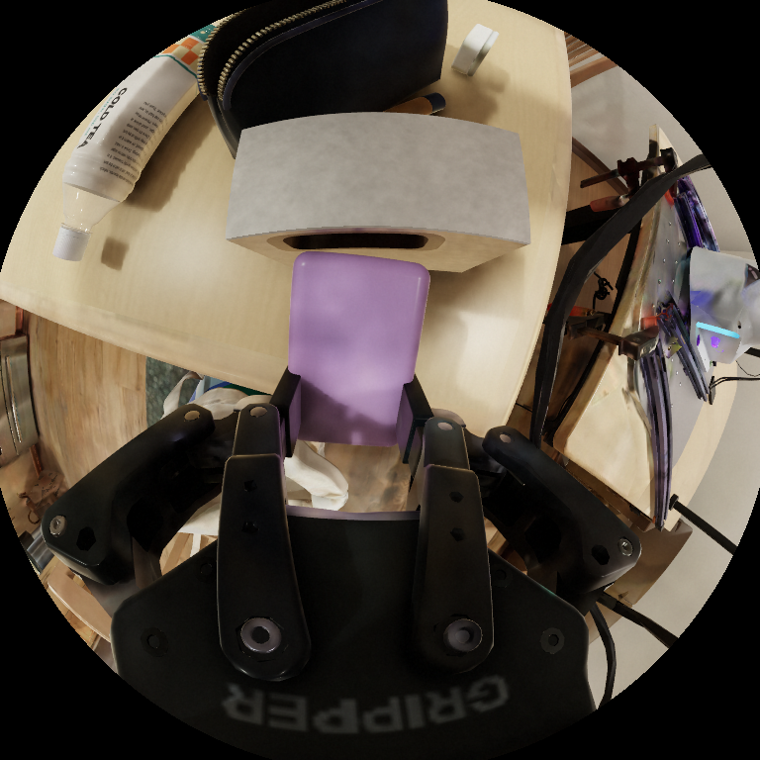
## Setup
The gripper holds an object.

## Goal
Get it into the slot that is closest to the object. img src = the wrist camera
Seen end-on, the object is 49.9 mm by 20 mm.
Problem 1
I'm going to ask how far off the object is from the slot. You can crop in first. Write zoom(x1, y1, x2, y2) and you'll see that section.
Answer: zoom(180, 220, 520, 560)
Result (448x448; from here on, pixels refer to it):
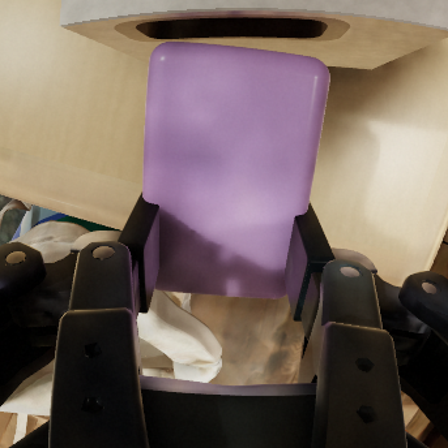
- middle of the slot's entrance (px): (231, 28)
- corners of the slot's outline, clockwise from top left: (128, 23), (332, 20), (318, 39), (153, 40)
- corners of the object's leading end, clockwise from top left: (155, 39), (328, 58), (315, 59), (166, 43)
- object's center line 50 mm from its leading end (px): (224, 211)
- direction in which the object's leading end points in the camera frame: [0.13, -0.92, -0.38]
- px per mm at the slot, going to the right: 3.6
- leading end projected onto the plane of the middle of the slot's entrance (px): (242, 28)
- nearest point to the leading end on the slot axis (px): (230, 47)
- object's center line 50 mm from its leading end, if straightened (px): (240, 220)
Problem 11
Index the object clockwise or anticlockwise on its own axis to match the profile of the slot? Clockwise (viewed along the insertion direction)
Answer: anticlockwise
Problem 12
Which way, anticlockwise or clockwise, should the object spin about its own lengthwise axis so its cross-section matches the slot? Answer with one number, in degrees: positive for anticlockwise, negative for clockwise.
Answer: +6
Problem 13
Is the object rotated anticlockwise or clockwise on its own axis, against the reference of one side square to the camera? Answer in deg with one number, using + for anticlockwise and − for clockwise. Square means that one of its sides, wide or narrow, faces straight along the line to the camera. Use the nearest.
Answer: -1
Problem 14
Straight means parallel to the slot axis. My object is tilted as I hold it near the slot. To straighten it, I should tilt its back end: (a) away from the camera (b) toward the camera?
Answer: b
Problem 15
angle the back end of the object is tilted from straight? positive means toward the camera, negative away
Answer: -8°
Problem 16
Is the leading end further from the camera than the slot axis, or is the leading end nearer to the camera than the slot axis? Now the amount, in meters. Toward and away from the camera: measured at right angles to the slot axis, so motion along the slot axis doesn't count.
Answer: 0.000 m
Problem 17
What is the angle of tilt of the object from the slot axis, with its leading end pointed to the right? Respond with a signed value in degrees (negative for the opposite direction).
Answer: +6
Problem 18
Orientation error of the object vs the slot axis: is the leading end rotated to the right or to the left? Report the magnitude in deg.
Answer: right, 6°
